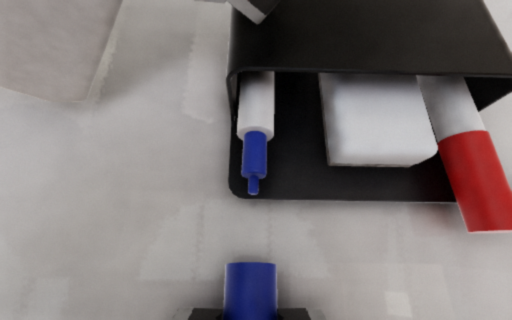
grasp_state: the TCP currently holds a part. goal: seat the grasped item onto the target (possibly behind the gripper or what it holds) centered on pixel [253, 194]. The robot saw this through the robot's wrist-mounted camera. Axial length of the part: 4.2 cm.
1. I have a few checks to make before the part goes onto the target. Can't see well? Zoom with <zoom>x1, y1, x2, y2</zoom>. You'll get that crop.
<zoom>150, 120, 350, 320</zoom>
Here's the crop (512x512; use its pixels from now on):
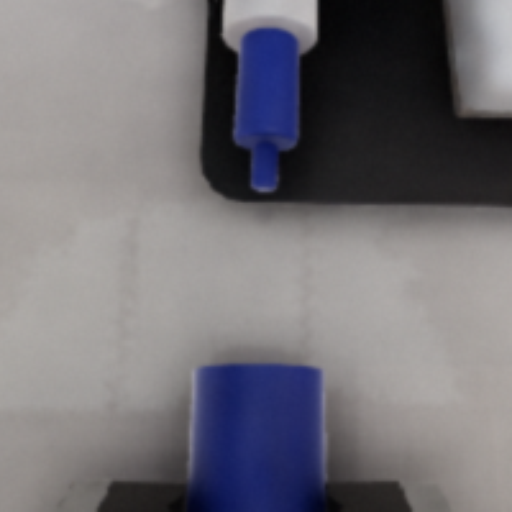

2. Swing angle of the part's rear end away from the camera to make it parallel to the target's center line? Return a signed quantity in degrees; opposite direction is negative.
9

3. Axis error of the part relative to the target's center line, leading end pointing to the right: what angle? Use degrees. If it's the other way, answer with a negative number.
-1

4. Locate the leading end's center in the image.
(258, 371)

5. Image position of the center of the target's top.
(263, 189)

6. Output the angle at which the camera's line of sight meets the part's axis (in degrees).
85°

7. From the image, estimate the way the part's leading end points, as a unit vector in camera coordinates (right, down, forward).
[0.01, -0.86, 0.50]

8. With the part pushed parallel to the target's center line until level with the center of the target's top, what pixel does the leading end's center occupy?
(263, 187)
